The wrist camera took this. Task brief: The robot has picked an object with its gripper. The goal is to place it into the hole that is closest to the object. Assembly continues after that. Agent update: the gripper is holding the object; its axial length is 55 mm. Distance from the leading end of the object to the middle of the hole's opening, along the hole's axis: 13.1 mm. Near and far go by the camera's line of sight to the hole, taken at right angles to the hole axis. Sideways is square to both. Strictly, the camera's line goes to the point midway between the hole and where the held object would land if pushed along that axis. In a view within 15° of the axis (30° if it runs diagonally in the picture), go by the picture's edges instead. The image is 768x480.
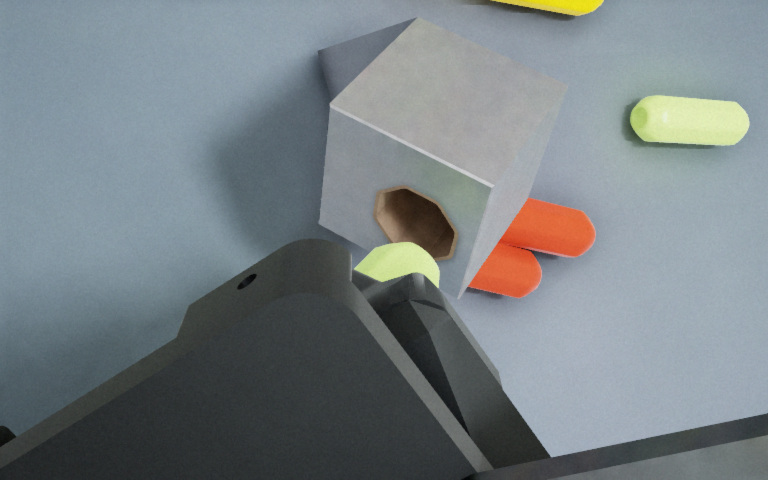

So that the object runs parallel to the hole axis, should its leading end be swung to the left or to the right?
Left
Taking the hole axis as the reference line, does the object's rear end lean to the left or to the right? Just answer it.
Left
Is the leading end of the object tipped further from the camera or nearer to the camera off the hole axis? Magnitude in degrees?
12.6° nearer
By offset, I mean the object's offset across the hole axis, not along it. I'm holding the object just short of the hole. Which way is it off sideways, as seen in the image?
Right.
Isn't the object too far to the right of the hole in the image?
Yes
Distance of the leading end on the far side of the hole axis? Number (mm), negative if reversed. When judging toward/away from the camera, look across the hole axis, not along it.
-7.9
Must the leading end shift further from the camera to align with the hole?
Yes
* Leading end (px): [421, 259]
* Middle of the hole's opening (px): [414, 225]
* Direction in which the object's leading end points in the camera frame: [0.65, -0.65, 0.40]
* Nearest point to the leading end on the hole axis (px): [387, 258]
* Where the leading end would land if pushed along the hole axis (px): [447, 224]
